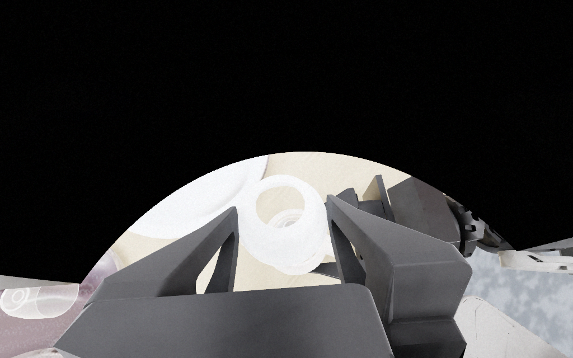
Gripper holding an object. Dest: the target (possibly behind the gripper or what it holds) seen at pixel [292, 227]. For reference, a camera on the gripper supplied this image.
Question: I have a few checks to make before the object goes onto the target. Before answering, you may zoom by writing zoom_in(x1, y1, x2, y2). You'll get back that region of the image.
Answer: zoom_in(200, 140, 340, 280)
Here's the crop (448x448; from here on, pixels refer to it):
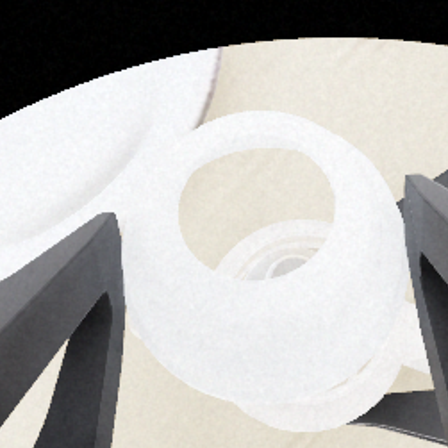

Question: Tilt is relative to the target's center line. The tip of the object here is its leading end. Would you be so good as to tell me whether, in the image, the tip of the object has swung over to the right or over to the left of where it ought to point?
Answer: It has swung 2° over to the right.

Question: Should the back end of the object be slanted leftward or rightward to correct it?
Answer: It should be slanted rightward.

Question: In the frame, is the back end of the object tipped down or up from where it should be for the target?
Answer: up

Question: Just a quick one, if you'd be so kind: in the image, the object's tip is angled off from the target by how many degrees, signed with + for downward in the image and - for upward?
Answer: +8°
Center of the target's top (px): [294, 280]
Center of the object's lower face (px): [265, 258]
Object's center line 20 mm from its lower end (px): [257, 213]
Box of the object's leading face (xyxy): [124, 135, 407, 405]
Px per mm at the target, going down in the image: 5.0
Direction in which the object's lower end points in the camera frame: [0.05, 0.51, 0.86]

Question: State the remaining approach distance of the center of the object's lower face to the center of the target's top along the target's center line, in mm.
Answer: Unclear from nearly end-on: roughly 10 to 28 mm. A look from the side would settle it.
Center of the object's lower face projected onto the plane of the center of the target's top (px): [267, 277]
